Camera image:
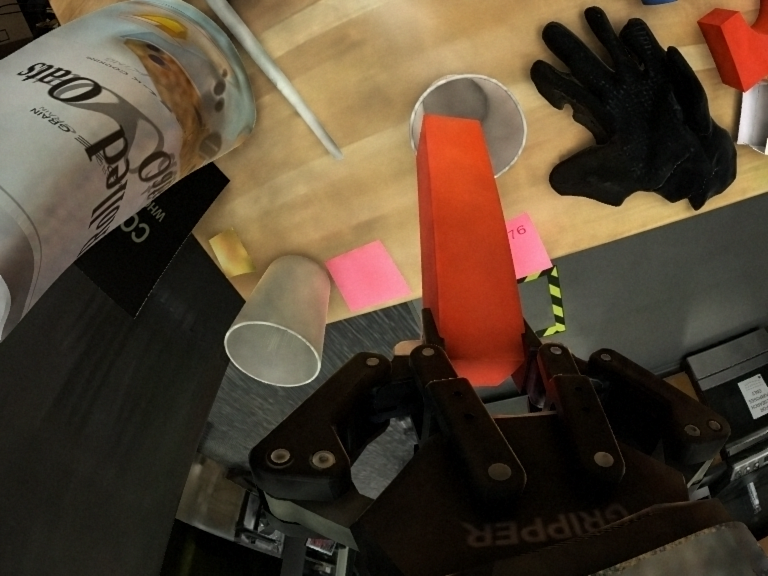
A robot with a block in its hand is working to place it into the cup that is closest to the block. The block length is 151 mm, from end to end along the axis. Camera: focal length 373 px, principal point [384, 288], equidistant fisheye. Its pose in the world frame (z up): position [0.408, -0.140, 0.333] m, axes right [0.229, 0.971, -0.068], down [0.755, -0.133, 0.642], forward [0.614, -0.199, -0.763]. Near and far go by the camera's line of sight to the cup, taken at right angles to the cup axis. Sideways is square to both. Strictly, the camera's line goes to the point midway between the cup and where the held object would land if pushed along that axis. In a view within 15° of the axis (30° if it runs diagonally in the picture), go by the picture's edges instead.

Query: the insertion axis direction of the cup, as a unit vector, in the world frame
[0.00, 0.00, -1.00]
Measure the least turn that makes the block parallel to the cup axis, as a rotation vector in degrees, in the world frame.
[-2, -20, 0]
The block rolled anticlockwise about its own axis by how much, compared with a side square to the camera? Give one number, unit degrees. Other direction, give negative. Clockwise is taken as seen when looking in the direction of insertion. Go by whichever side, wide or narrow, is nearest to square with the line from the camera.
-18
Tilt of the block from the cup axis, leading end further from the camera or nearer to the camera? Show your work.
If it were straight, the block would be seen about 18° from end-on
It's seen about 38° from end-on
Its tail end leans 38 - 18 = 20° further from the camera, so its leading end points nearer to the camera
Answer: Nearer
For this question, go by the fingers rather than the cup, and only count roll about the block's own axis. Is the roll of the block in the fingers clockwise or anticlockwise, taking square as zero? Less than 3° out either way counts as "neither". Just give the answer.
Clockwise
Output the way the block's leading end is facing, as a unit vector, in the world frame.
[-0.34, 0.04, -0.94]
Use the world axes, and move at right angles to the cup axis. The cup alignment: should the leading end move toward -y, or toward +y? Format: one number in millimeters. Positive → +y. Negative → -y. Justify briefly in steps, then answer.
Move to the right ≈ 15.7 mm, along [-0.20, 0.98, 0.00]
Move further from the camera ≈ 3.2 mm, along [0.98, 0.20, 0.00]
y: 15.7 × 0.98 + 3.2 × 0.2 = 16.0 mm
Answer: 16.0
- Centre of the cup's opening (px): [469, 132]
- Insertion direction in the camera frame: [0.07, -0.64, 0.76]
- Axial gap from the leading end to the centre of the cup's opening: 8.3 mm
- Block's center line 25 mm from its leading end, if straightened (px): [450, 152]
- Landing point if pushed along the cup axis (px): [445, 135]
